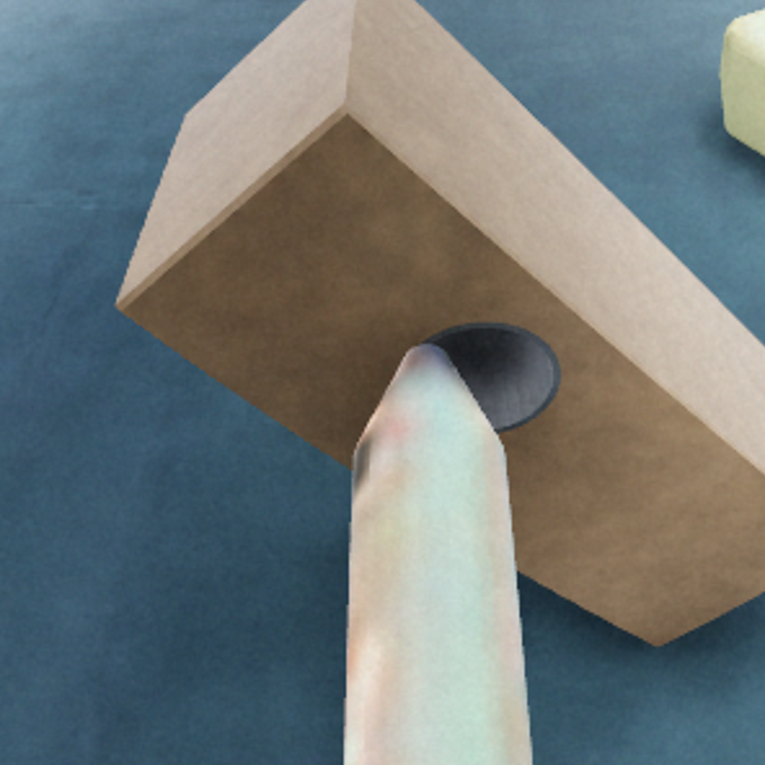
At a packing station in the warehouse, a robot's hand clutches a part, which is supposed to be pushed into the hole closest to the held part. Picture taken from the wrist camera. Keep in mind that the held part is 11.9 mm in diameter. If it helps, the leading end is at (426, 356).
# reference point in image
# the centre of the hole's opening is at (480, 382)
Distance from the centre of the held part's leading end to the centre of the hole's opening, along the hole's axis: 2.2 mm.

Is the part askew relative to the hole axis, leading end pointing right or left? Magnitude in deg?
right, 1°
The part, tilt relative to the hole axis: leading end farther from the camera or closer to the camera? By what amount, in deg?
closer, 5°
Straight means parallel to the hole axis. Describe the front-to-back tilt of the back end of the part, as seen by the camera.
Leaning away from the camera
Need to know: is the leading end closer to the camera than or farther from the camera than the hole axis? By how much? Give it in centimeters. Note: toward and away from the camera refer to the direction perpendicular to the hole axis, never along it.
closer, 0.6 cm
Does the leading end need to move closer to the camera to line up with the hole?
no
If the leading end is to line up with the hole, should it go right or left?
right
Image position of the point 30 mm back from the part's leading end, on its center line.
(435, 675)
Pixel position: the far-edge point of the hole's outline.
(482, 431)
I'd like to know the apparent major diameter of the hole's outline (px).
147 px
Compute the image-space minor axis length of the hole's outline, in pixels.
103 px
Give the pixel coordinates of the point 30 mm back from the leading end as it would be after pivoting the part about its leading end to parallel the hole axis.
(437, 658)
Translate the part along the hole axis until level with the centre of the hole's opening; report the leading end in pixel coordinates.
(425, 339)
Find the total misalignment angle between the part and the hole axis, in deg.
5°
